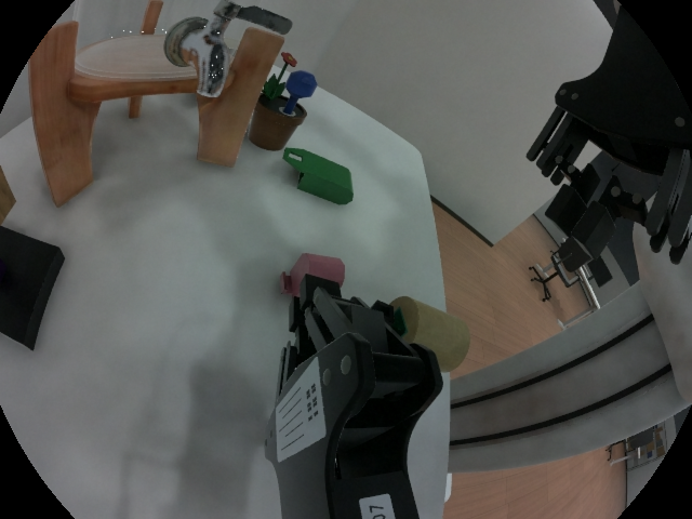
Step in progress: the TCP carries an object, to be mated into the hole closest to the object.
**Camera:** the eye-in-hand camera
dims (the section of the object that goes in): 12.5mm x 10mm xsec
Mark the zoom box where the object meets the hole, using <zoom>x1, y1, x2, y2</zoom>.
<zoom>330, 250, 440, 360</zoom>
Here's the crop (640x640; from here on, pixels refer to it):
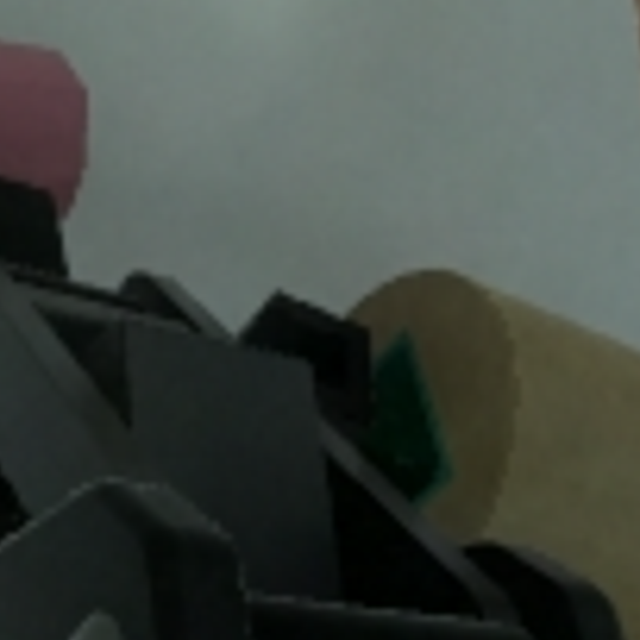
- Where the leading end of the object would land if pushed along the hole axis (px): (363, 411)
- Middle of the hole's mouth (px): (376, 451)
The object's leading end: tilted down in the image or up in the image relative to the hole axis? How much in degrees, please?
Down, 2°
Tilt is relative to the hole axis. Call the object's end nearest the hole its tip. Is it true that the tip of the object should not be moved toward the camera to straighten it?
Yes
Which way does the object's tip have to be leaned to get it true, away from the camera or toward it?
Away
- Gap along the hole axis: 2 mm
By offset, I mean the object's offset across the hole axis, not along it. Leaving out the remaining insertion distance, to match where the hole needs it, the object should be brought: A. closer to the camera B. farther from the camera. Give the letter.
A
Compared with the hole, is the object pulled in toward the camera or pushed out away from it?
Pushed out
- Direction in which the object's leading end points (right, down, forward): [0.89, 0.41, 0.20]
